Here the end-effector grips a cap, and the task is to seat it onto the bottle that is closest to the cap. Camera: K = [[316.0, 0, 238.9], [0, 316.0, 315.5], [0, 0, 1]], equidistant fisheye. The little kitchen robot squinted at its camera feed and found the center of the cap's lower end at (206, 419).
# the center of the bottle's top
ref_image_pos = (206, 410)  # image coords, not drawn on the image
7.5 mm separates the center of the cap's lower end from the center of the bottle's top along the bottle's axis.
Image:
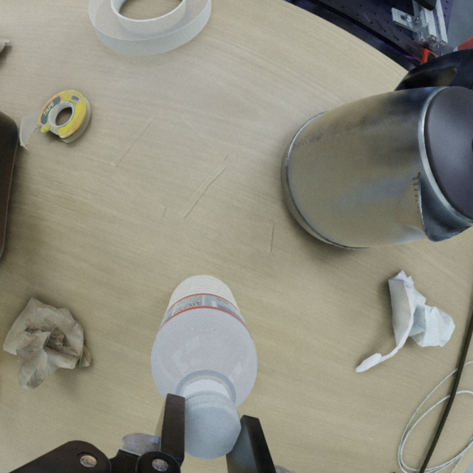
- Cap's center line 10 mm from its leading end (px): (207, 432)
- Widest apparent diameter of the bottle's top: 50 px
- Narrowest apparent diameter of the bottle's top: 41 px
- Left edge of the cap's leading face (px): (173, 421)
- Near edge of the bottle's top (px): (205, 388)
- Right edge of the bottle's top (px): (231, 409)
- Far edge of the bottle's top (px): (207, 430)
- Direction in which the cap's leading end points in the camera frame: [-0.16, -0.19, 0.97]
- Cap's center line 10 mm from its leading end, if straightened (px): (206, 433)
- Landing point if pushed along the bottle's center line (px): (205, 410)
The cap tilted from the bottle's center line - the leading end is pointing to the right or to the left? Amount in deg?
Left, 2 deg
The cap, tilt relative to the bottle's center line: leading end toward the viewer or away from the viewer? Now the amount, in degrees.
Away, 5 deg
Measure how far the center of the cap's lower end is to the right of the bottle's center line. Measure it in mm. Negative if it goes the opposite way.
-0.3
